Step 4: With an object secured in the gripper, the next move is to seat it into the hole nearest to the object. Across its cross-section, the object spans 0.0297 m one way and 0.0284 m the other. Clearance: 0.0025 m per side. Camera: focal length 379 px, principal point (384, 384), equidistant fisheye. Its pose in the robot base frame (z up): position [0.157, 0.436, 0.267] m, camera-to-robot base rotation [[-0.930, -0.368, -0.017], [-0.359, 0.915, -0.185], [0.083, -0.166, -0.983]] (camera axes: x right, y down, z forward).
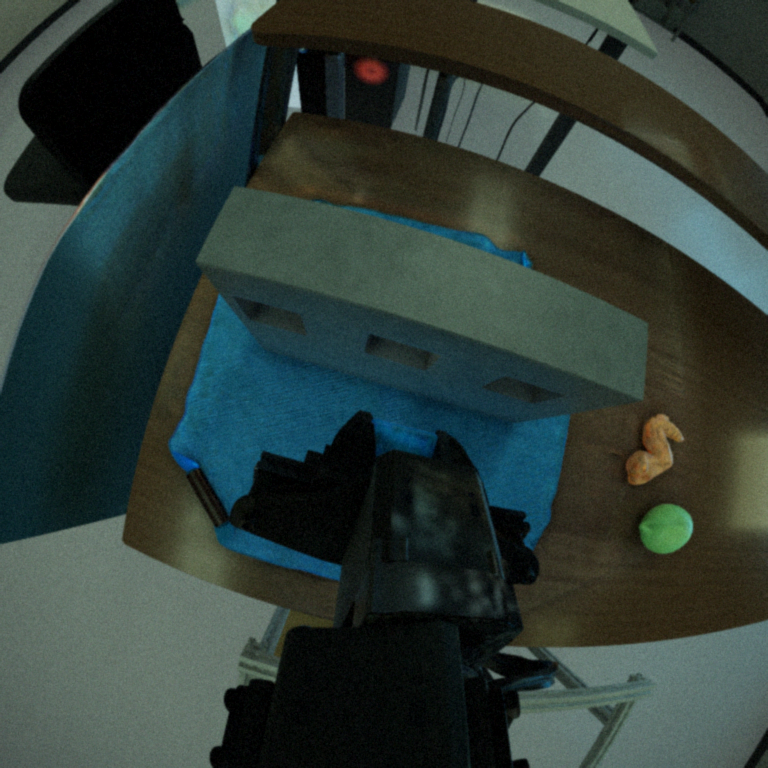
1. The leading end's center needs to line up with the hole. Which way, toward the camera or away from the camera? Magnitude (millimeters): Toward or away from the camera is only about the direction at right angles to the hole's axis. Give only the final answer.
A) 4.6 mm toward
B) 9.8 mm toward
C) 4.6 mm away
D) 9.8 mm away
D
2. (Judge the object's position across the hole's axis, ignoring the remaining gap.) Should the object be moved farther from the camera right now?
Yes
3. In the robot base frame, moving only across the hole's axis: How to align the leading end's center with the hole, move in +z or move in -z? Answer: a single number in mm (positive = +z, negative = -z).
-10.4
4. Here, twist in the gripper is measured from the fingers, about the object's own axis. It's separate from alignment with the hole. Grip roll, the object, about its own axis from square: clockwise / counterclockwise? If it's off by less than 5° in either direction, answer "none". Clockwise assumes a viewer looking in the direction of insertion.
none
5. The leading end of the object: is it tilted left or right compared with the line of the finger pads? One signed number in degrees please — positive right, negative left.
0
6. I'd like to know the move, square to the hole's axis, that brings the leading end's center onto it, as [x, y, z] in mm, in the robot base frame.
[8.0, 0.8, -10.4]
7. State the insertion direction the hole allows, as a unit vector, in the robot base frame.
[0.10, -1.00, 0.00]
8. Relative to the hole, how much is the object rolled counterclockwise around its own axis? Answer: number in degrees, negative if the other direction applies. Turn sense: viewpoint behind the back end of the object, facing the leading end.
-3
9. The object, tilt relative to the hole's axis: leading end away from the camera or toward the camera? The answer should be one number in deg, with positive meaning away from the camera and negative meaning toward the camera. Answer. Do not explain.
-6
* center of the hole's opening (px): (399, 353)
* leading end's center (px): (400, 424)
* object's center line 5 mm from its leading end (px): (397, 435)
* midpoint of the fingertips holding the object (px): (396, 439)
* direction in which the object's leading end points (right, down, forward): [0.26, -0.96, 0.08]
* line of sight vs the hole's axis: 74°
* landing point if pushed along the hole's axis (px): (419, 353)
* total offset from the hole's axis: 13.2 mm
